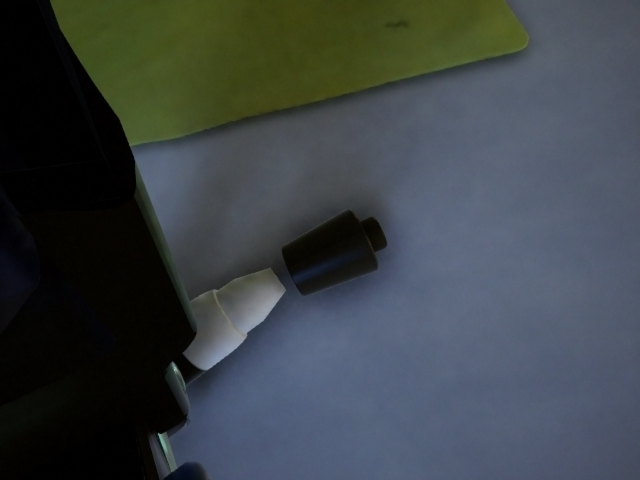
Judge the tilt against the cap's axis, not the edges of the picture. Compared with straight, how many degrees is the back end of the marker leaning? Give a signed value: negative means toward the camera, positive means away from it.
-12°

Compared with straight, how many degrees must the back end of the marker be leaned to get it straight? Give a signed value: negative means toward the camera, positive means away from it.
+12°

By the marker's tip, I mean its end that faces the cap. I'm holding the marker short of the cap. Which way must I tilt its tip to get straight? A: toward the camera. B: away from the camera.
A

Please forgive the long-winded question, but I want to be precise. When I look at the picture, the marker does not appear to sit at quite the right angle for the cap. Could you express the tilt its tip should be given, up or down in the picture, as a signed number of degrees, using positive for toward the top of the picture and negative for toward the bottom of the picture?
-11°

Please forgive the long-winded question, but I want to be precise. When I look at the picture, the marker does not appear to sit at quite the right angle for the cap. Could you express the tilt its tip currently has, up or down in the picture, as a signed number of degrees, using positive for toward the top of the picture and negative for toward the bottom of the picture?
+11°

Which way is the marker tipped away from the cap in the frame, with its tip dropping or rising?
rising
